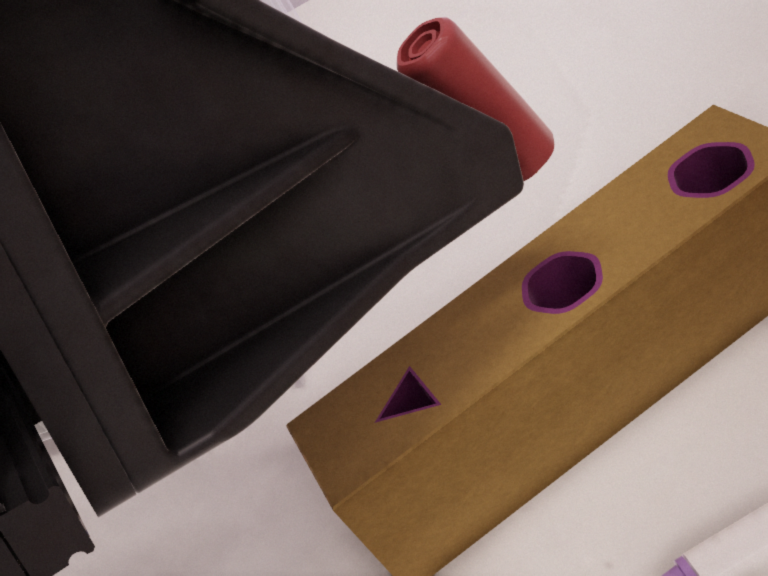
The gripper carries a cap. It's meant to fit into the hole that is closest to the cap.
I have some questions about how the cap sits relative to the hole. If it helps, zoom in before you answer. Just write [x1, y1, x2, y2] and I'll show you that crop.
[320, 0, 760, 440]
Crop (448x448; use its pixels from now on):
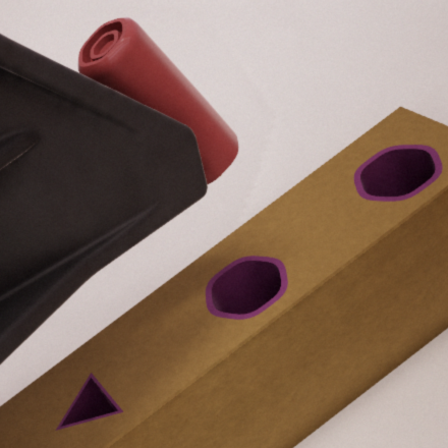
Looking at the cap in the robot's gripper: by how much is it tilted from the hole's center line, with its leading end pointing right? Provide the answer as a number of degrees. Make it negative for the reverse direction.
+14
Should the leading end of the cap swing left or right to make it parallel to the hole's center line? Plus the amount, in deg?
14 degrees left
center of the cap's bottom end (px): [209, 160]
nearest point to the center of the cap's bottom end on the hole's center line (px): [191, 174]
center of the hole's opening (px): [245, 286]
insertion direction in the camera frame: [0.44, 0.67, 0.60]
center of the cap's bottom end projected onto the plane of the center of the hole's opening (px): [262, 273]
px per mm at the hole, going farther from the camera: 3.4
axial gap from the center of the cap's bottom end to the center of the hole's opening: 29.2 mm
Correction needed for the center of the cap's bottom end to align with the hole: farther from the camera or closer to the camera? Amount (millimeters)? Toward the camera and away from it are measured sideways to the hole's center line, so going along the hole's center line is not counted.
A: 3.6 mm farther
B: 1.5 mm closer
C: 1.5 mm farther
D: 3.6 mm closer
B
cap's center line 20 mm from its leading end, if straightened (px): [166, 67]
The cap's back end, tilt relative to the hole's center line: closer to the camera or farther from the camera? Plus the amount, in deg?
2 degrees closer
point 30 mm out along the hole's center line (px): [189, 171]
